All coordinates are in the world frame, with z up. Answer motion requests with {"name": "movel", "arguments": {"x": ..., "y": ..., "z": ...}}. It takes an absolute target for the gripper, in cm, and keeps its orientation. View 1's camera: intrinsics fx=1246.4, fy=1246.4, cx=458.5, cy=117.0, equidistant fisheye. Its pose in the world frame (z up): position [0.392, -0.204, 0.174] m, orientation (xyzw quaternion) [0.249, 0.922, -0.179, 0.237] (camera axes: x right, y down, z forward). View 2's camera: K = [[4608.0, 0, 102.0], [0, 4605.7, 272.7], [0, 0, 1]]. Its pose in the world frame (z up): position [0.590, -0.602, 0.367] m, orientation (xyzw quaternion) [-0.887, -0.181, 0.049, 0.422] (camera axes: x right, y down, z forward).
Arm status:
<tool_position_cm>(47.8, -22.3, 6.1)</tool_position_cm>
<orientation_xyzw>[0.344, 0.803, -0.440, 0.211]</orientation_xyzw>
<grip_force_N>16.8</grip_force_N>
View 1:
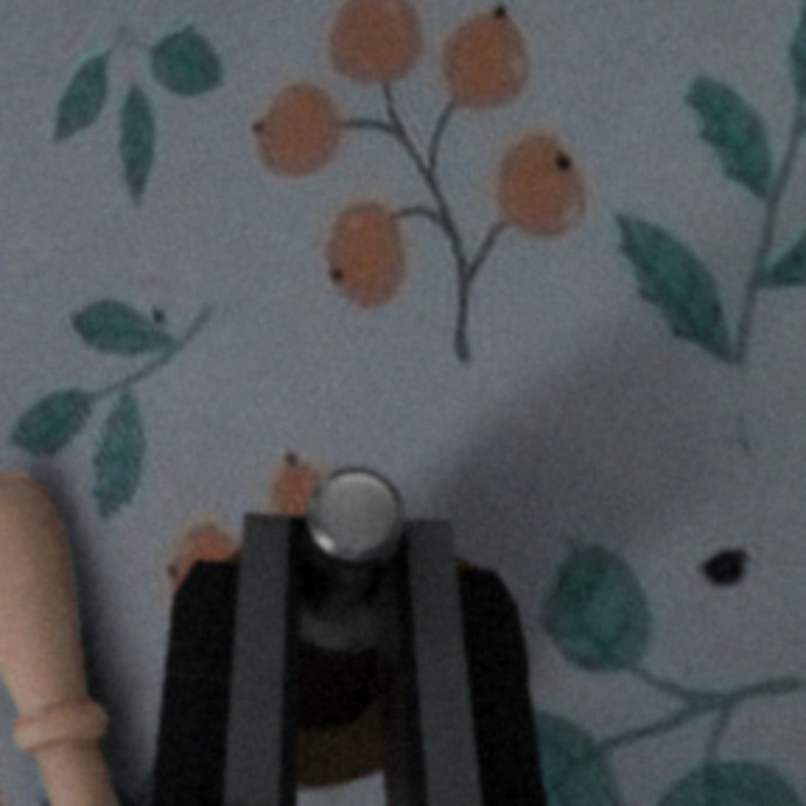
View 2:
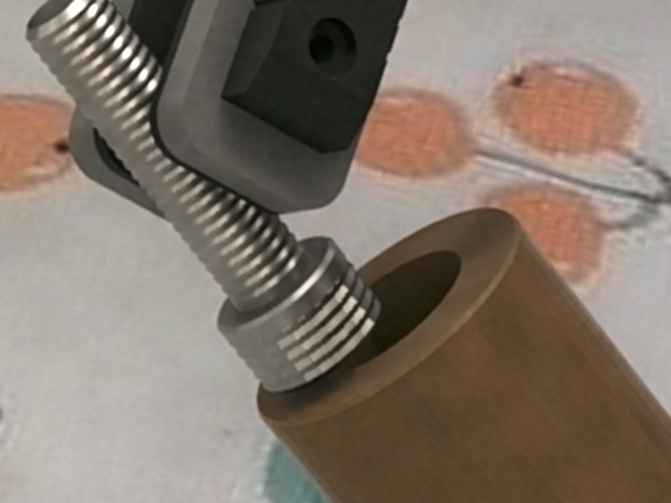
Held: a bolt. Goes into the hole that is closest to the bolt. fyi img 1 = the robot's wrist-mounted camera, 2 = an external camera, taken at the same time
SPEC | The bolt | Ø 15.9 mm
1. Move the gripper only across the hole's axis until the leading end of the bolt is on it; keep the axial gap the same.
{"name": "movel", "arguments": {"x": 48.1, "y": -21.7, "z": 6.4}}
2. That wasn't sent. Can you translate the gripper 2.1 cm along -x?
{"name": "movel", "arguments": {"x": 45.7, "y": -22.3, "z": 6.1}}
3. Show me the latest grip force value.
16.8 N
